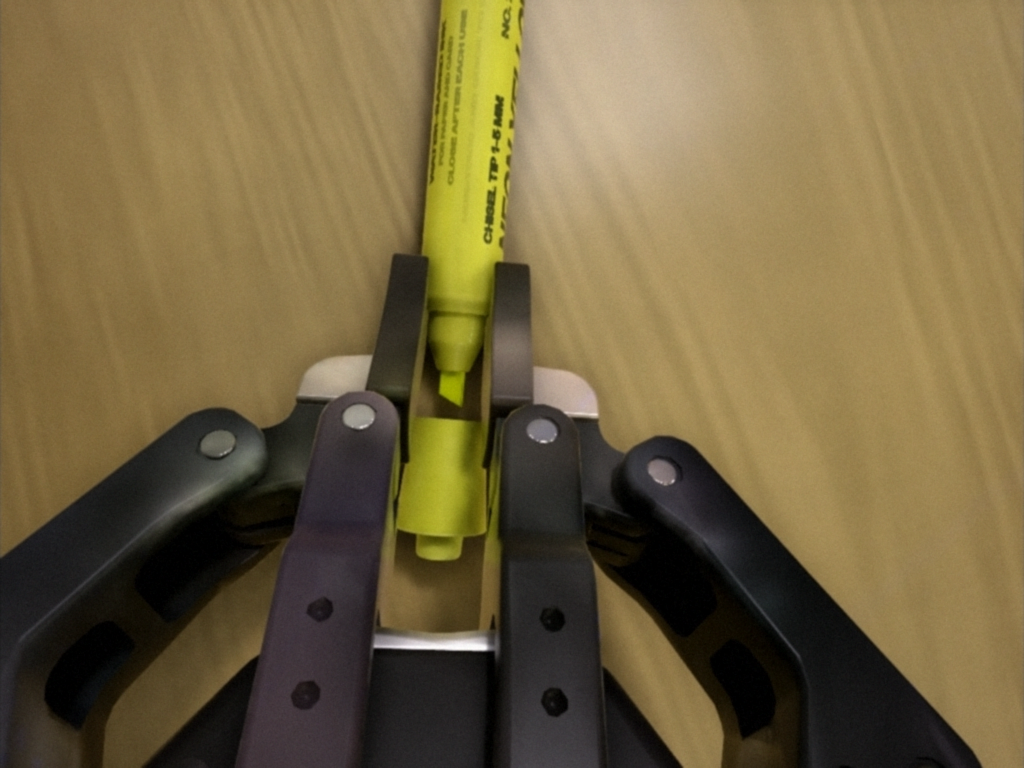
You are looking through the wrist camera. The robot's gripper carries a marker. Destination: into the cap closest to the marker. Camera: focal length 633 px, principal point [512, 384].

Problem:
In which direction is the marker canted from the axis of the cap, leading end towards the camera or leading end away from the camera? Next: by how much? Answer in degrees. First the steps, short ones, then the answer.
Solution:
Leading end at [454, 405]
50 mm back along its center line: [474, 167]
If it were straight, that would be at [474, 177]
The difference has a component of 12.3 px towards the camera
At about 1.85 px/mm, that's 12.3 / 1.85 = 6.6 mm
Its tail end leans asin(6.6 / 50) = 8° that way, so its leading end points away from the camera
So: 8° away
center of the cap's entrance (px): [449, 419]
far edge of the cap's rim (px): [450, 419]
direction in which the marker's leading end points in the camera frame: [-0.09, 0.99, 0.06]
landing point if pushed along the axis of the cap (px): [453, 420]
